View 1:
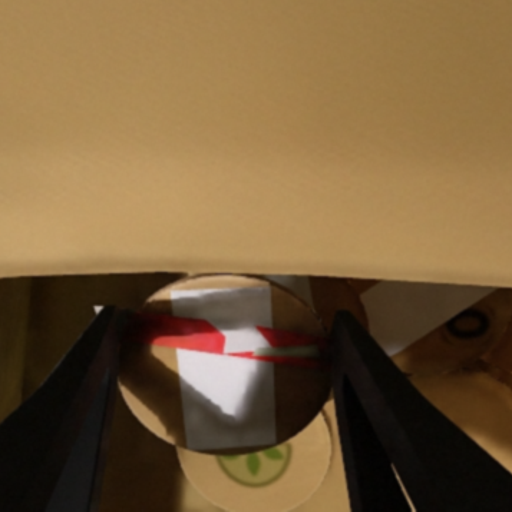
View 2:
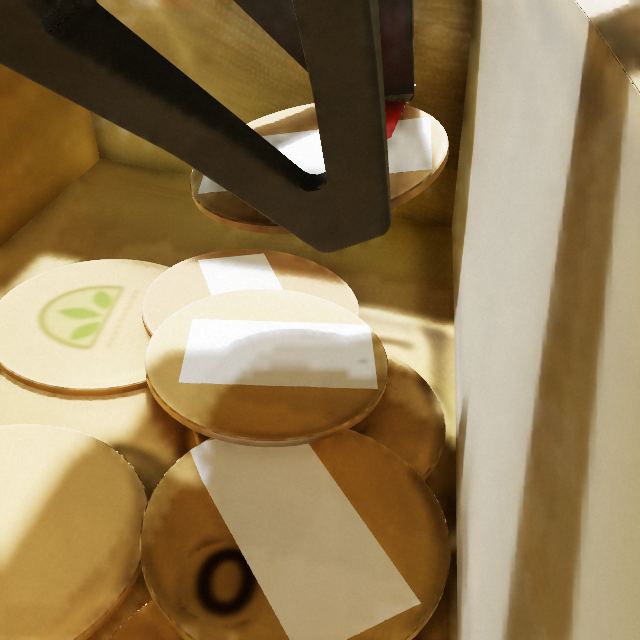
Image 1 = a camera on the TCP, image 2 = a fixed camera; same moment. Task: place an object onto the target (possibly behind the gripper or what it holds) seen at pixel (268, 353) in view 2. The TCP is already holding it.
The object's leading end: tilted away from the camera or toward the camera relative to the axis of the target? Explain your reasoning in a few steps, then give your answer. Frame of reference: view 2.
If it were straight, the object would be seen about 67° from end-on
It's seen about 64° from end-on
Its rear end leans 67 - 64 = 3° toward the camera, so its leading end points away from the camera
So: Away

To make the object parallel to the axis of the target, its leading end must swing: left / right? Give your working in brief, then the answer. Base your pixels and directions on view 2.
Leading end at [317, 162]
10 mm back along its center line: [309, 119]
If it were straight, that would be at [321, 117]
The difference has a component of 11.5 px left
At about 4.81 px/mm, that's 11.5 / 4.81 = 2.4 mm
Its rear end leans asin(2.4 / 10) = 14° that way, so its leading end points right
So: Left

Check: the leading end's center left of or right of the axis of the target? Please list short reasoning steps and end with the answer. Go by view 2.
Leading end at [317, 162], target at [268, 353]
Gap along the axis ≈ 41.1 mm
Pushed straight on, it lands at [305, 317]
Its miss has a component of 34.6 px right
Scale that way ≈ 4.18 px/mm
Offset = 34.6 / 4.18 = 8.3 mm
So: Right

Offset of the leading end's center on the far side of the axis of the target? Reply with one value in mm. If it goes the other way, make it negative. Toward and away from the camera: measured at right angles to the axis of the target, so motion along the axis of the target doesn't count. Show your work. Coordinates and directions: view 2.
View 2: leading end at [317, 162], target at [268, 353]
View 1: leading end at [225, 367], target at [284, 333]
Let g be the gap along the axis, d the offset away from view 2's camera, and s the offset to the right in view 2
s ≈ 8.3 mm
In view 2 it looks 41.7 mm out along the axis: 0.79 g + 0.62 d - 0.02 s = 41.7
In view 1 it looks -15.8 mm across the axis (right is positive): -1.0 d - 0.05 s = -15.8
Solving: g = 40.9 mm, d = 15.4 mm
So: 15.4

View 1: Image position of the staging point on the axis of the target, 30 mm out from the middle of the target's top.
[287, 373]

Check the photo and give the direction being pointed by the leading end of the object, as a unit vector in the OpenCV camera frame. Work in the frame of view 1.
[0.03, -0.34, 0.94]

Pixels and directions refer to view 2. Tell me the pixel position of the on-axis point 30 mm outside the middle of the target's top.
[273, 239]

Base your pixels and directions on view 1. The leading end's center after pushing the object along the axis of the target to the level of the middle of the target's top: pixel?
[235, 314]

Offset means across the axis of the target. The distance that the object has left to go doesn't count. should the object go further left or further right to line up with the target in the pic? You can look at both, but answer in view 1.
further right

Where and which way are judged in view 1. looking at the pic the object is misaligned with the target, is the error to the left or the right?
to the left
